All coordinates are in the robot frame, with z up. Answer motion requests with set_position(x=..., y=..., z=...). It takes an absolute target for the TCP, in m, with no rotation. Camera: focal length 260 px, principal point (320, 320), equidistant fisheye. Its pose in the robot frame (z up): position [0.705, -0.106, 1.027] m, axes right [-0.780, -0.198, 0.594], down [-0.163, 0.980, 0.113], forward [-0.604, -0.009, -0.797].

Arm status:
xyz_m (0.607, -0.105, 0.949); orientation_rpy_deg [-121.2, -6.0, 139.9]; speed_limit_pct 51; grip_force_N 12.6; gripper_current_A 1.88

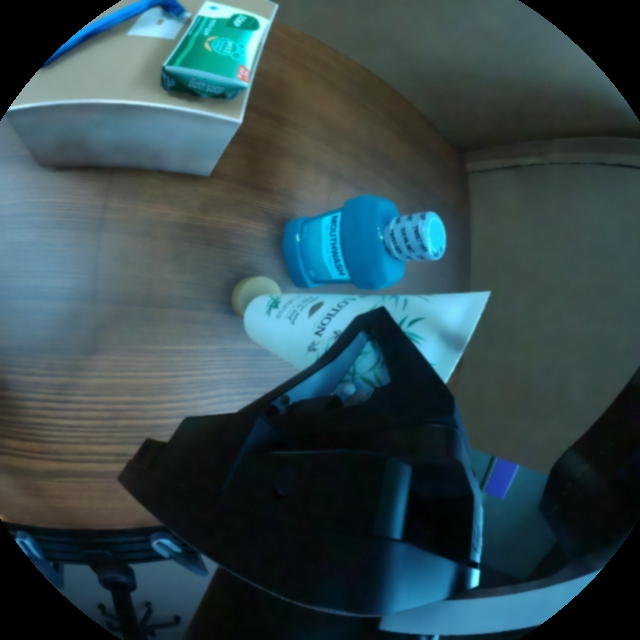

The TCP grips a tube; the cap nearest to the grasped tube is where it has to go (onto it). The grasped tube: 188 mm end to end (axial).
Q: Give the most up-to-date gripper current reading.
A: 1.88 A

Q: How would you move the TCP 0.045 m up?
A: set_position(x=0.607, y=-0.105, z=0.994)
